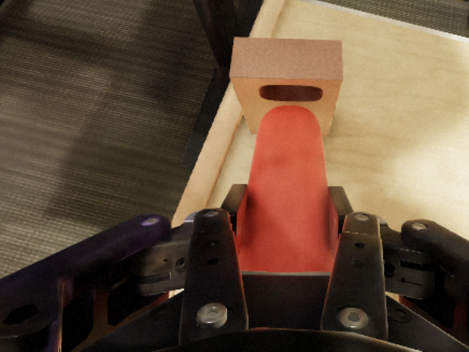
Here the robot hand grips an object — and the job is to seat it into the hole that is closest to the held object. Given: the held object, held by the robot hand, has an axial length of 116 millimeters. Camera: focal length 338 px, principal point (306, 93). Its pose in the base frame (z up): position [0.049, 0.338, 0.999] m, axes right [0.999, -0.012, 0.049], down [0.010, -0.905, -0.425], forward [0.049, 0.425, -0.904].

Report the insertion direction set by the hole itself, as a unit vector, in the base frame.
[0.03, 1.00, 0.00]
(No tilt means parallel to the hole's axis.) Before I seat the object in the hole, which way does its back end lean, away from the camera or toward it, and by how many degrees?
Toward the camera, by 13 degrees.
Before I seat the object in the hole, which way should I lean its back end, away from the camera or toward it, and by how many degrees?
Away from the camera, by 13 degrees.
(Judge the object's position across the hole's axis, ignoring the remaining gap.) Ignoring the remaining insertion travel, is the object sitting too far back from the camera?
Yes.
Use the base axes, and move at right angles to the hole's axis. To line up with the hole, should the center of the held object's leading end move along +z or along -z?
+z
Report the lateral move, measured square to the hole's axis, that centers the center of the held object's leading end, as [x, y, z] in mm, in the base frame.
[0.0, 0.0, 9.5]
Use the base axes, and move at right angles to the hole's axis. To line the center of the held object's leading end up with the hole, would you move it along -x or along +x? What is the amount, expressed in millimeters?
0.0 mm
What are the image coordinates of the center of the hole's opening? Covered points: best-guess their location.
(290, 93)
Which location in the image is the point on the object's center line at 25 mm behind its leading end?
(289, 149)
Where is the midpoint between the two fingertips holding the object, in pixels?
(287, 204)
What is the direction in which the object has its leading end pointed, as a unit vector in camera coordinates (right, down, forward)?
[0.00, -0.79, 0.61]
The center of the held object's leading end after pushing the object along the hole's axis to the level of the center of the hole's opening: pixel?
(290, 100)
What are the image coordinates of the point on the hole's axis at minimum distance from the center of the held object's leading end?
(290, 104)
